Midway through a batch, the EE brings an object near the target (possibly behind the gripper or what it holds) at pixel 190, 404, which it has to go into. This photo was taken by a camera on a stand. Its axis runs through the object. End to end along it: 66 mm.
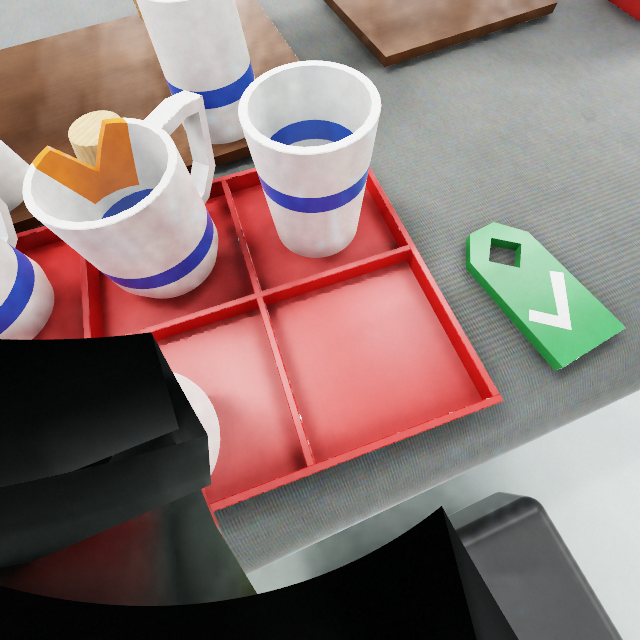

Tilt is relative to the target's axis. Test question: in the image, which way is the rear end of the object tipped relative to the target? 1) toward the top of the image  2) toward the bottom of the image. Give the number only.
2

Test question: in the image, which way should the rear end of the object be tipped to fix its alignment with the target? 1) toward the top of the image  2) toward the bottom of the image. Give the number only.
1

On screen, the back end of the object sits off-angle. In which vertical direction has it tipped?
Down

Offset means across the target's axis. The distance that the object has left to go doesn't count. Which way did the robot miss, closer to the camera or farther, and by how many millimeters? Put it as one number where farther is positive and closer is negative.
+5.3 mm

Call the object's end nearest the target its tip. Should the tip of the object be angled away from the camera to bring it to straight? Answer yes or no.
no

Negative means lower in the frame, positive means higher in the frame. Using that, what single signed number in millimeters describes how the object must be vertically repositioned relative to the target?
+17.0 mm

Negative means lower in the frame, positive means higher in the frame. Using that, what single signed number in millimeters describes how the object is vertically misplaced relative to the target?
-17.0 mm

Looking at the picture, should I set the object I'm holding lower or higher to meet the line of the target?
higher
